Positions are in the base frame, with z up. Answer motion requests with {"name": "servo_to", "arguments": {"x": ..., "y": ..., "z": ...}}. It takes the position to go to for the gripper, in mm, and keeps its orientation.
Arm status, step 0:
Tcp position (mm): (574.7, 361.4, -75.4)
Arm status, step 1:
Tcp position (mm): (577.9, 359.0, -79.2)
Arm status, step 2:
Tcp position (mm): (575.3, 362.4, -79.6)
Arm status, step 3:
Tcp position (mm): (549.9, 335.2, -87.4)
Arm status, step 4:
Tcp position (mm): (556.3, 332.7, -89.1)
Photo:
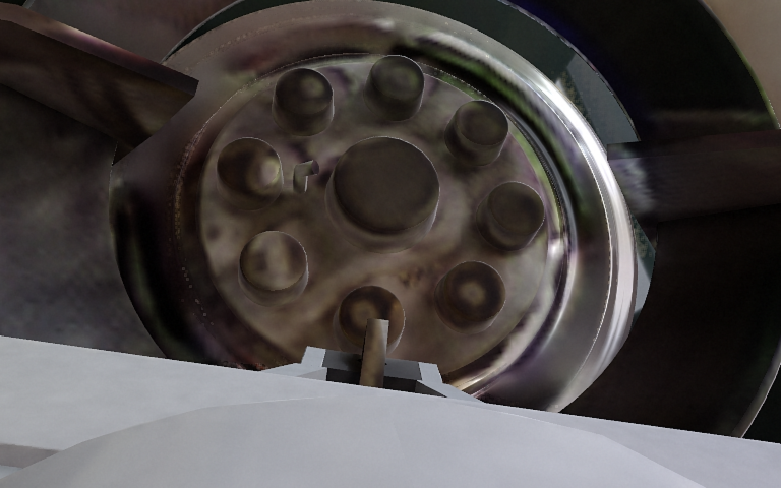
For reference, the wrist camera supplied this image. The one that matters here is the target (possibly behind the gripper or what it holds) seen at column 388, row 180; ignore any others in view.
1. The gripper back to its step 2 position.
{"name": "servo_to", "arguments": {"x": 575.3, "y": 362.4, "z": -79.6}}
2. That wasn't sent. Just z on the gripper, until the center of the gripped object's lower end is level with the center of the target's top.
{"name": "servo_to", "arguments": {"x": 556.3, "y": 332.7, "z": -98.2}}
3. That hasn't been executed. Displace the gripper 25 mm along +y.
{"name": "servo_to", "arguments": {"x": 556.3, "y": 357.7, "z": -89.1}}
